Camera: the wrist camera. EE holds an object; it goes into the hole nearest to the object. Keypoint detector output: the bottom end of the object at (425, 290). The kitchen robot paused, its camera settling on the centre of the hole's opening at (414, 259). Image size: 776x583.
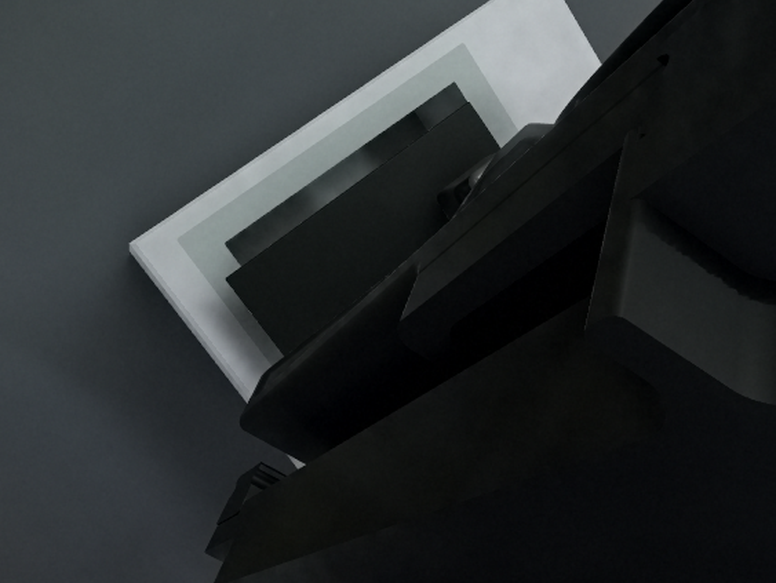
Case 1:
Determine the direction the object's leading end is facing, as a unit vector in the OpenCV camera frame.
[-0.27, 0.01, 0.96]

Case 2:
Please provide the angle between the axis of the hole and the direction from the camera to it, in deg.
20.9

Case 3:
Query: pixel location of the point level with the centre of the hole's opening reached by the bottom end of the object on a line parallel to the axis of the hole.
(404, 289)

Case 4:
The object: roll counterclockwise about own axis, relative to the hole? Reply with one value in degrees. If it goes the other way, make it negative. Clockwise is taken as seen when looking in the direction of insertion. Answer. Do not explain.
+0.5

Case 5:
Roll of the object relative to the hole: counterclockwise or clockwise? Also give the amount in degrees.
0.5 deg counterclockwise

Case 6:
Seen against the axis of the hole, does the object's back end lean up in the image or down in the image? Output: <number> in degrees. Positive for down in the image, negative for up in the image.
-0.7

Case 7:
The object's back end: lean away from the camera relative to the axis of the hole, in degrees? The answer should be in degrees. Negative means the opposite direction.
-4.4

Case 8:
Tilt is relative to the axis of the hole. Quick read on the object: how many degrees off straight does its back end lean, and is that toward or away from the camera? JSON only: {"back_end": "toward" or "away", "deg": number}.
{"back_end": "toward", "deg": 4.4}

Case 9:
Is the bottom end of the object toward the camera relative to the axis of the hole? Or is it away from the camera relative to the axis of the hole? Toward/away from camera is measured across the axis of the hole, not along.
toward
